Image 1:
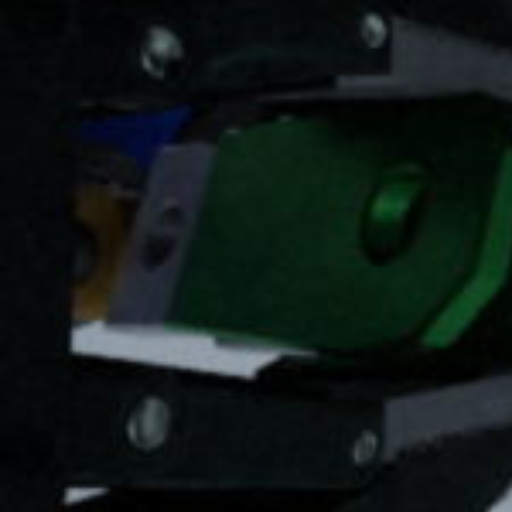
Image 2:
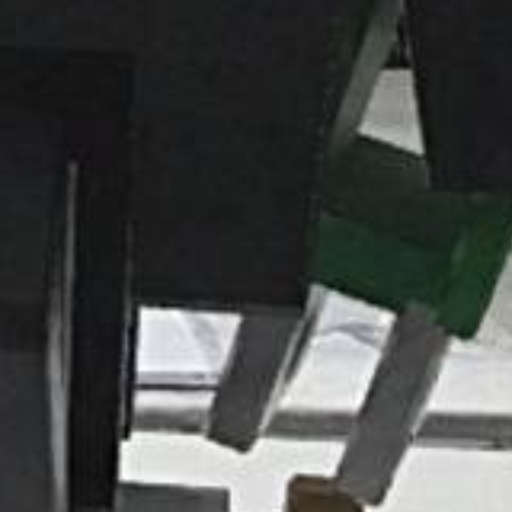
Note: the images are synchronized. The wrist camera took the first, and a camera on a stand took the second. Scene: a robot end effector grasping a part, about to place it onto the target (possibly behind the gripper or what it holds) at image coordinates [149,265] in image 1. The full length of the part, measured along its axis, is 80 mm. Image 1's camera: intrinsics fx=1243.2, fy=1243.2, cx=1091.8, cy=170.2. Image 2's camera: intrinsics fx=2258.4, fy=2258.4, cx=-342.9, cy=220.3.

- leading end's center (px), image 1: (204, 252)
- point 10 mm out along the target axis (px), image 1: (202, 281)
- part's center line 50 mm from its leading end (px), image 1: (416, 243)
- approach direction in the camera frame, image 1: [-0.94, -0.20, 0.26]
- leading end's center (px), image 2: (313, 428)
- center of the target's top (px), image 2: (326, 484)
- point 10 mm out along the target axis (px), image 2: (331, 395)
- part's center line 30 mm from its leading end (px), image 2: (406, 181)
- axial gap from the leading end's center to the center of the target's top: 7 mm
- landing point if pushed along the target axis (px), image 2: (309, 491)
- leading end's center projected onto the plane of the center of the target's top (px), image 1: (167, 242)

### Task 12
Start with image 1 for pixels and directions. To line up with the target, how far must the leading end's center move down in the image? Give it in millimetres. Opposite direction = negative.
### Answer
+4

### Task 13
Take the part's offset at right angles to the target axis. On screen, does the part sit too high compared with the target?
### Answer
Yes

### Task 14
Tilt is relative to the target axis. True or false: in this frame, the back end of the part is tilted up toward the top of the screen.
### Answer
True

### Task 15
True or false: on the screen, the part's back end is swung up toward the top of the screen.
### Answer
True

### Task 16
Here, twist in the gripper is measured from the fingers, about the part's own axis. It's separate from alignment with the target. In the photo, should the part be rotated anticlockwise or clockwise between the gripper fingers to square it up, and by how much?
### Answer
It should be rotated 14.1° anticlockwise between the fingers.

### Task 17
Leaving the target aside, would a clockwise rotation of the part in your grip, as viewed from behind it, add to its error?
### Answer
Yes

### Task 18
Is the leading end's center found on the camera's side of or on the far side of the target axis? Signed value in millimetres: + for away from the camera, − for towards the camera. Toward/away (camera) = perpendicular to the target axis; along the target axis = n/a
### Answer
+1

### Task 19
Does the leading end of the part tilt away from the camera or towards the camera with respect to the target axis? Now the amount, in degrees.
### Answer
away, 17.7°

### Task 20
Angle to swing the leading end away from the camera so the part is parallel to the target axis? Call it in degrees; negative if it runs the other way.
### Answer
-17.7
